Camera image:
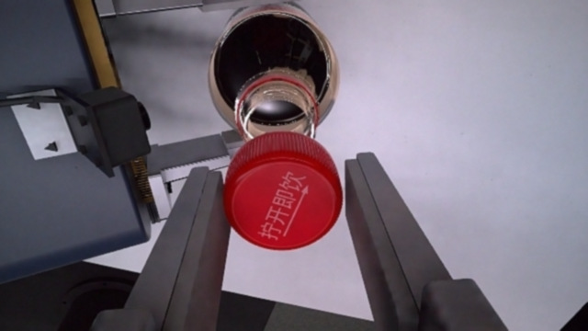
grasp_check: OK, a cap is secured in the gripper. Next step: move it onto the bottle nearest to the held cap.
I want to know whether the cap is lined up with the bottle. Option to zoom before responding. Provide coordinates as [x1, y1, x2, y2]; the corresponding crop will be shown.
[190, 70, 420, 300]
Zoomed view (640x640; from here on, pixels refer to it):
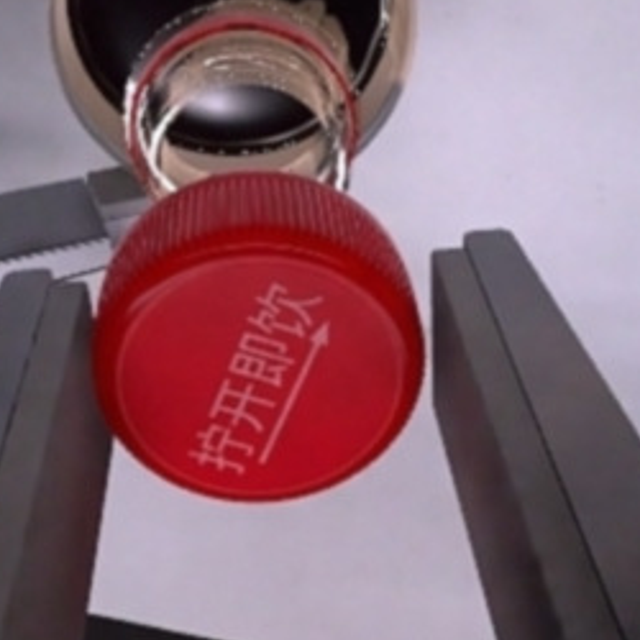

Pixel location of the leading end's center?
(256, 308)

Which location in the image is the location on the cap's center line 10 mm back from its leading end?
(259, 367)

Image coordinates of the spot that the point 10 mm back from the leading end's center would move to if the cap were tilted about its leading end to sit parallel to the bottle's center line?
(261, 366)

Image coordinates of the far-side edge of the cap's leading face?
(267, 432)

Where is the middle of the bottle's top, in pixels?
(246, 170)

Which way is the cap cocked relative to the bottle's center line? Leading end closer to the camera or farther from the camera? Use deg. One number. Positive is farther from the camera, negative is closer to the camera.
0

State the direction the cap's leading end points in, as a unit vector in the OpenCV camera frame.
[-0.05, -0.48, 0.87]

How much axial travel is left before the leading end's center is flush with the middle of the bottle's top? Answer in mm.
32 mm

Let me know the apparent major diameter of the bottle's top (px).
205

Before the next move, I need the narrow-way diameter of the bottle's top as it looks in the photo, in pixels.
187

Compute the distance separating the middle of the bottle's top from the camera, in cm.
13.4 cm

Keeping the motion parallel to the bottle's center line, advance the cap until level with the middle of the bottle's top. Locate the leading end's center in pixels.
(245, 174)

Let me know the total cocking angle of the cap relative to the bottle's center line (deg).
1
